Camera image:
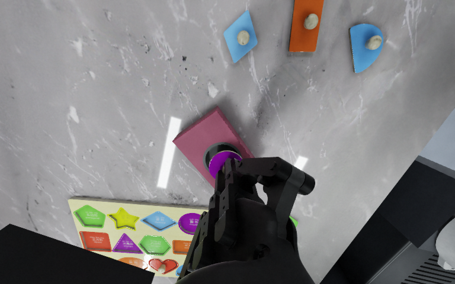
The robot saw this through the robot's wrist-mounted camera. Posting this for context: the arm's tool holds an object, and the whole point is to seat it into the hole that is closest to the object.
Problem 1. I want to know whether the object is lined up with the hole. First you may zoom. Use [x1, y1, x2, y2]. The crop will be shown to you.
[190, 110, 290, 210]
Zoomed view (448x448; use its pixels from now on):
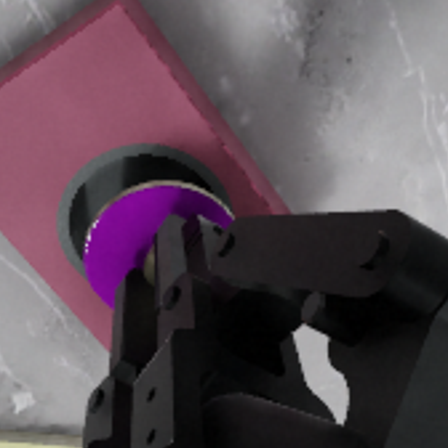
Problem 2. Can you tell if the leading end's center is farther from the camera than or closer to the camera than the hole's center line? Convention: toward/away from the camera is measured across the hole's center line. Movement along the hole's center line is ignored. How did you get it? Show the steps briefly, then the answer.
Leading end at (163, 250), hole at (145, 225)
Gap along the axis ≈ 10.4 mm
Pushed straight in, it lands at (163, 232)
Its miss has a component of 6.1 px farther from the camera
Scale that way ≈ 3.14 px/mm
Offset = 6.1 / 3.14 = 1.9 mm
=> Farther
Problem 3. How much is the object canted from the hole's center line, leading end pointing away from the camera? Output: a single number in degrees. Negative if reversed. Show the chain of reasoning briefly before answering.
If it were straight, the object would be seen about 30° from end-on
It's seen about 31° from end-on
Its back end leans 31 - 30 = 1° farther from the camera, so its leading end points closer to the camera
=> -1
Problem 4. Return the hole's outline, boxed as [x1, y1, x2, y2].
[68, 154, 222, 290]
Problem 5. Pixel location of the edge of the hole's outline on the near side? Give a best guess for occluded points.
(147, 154)
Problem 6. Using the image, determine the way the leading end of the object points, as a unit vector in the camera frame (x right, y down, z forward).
[-0.07, -0.39, 0.92]
